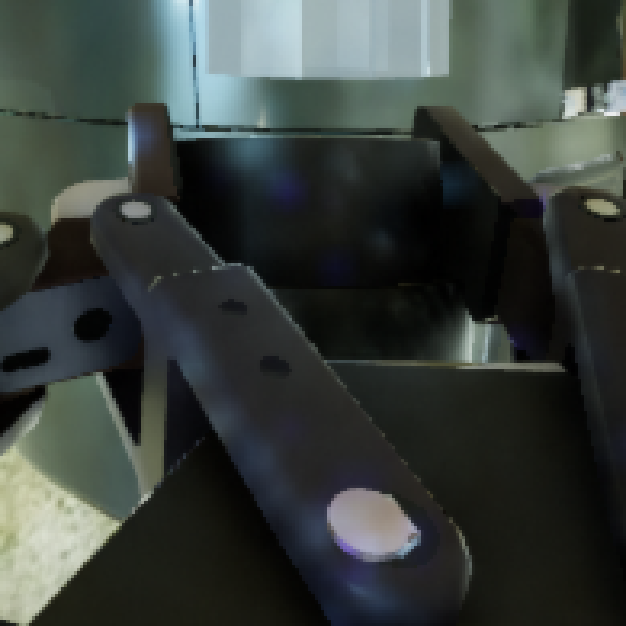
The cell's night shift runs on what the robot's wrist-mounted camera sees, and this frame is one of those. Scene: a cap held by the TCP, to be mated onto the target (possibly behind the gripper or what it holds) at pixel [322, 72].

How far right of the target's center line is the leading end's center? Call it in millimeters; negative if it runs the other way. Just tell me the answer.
-4.1
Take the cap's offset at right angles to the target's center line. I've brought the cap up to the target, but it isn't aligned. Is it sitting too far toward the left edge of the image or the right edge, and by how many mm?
The left edge, 4.1 mm
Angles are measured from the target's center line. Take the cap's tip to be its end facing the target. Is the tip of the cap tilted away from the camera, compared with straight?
Yes
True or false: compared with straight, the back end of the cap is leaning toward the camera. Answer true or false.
true
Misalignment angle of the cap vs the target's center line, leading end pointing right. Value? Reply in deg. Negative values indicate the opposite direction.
-2
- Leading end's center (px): (297, 141)
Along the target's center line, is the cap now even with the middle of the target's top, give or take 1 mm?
No
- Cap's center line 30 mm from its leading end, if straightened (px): (296, 311)
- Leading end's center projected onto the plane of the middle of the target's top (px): (297, 72)
